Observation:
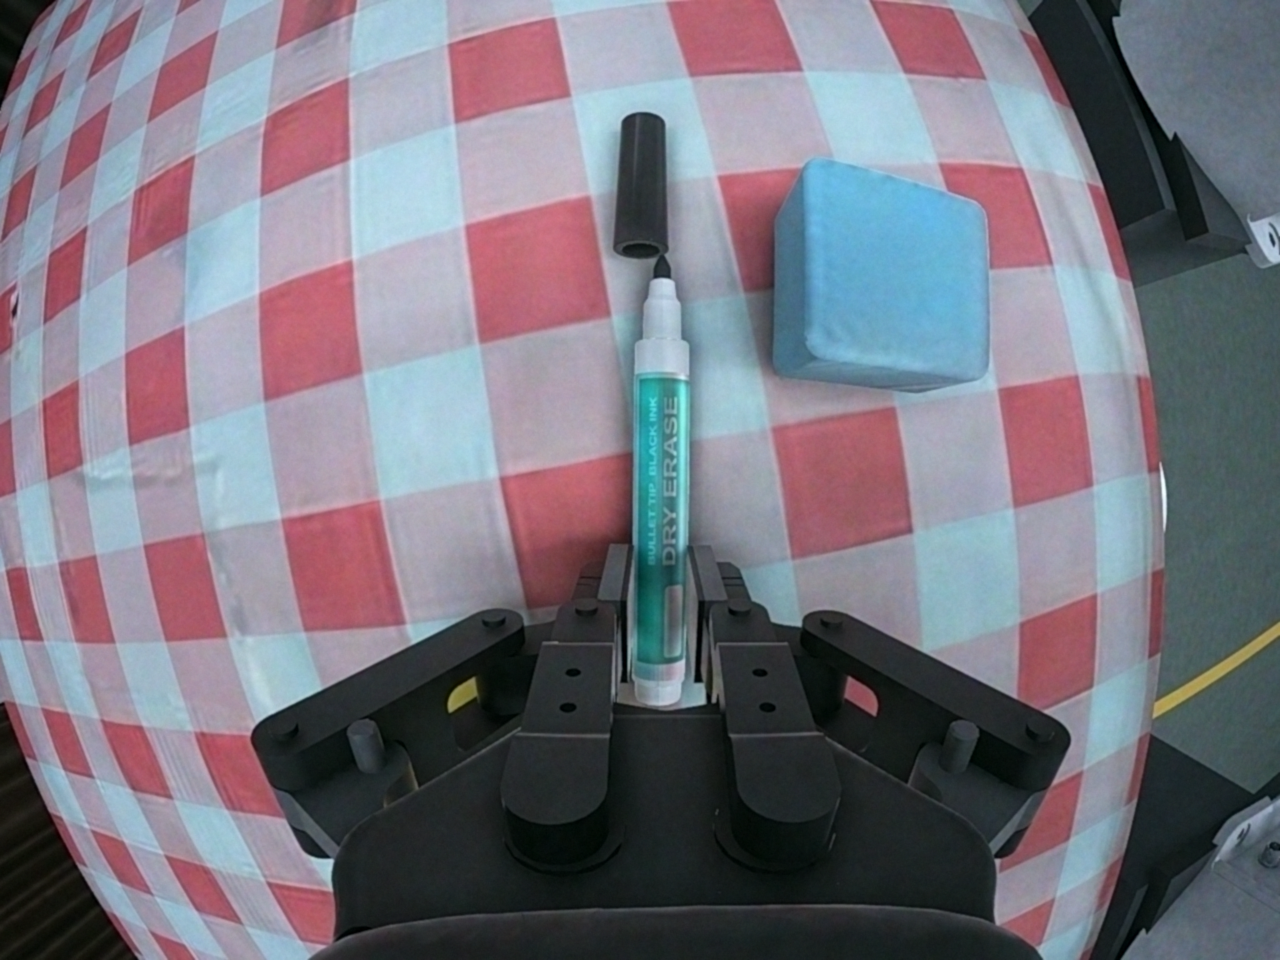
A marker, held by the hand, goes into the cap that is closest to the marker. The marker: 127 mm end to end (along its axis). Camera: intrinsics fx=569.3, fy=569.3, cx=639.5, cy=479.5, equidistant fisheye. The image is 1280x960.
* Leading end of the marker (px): (662, 255)
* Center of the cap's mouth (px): (640, 250)
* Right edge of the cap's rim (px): (660, 250)
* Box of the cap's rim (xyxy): [621, 243, 659, 256]
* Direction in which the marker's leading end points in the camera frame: [0.01, -1.00, -0.03]
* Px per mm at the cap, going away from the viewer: 1.2
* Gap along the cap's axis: 1.4 mm
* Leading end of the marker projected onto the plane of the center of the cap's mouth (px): (662, 250)
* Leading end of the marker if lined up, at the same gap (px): (640, 254)
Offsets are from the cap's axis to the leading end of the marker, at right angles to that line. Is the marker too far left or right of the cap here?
right
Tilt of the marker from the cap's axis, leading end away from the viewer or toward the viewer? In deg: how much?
Away, 0.8°
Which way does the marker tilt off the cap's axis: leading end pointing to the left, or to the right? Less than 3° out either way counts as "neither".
neither
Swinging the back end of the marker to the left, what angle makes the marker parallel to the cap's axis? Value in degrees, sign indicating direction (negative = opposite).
0.5
